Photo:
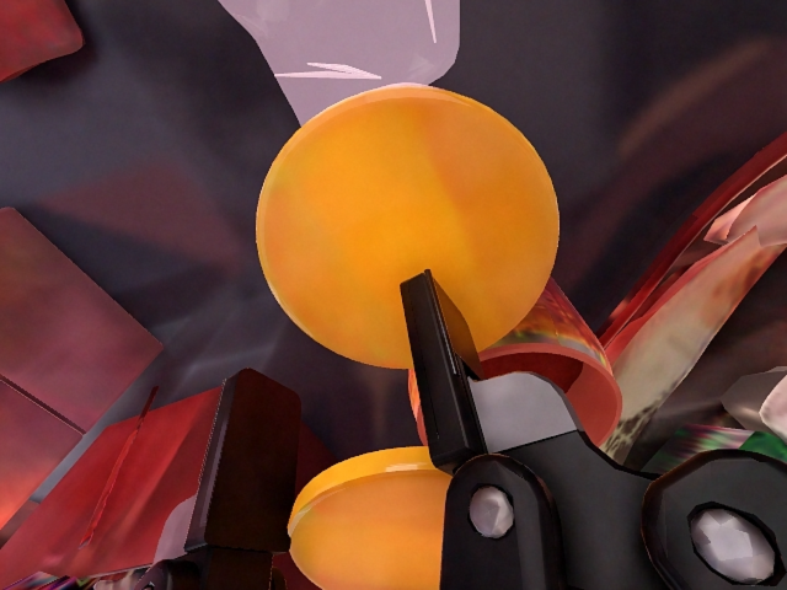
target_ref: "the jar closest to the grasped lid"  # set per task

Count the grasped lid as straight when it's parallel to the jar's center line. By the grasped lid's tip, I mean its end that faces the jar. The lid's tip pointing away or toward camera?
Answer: away
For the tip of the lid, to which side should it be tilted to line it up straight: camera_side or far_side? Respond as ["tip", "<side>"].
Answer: ["tip", "camera_side"]
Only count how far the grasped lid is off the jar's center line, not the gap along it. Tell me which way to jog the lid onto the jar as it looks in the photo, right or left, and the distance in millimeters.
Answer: Right, 28.0 millimeters
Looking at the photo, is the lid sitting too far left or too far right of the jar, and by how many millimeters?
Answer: Too far left, 28.0 mm
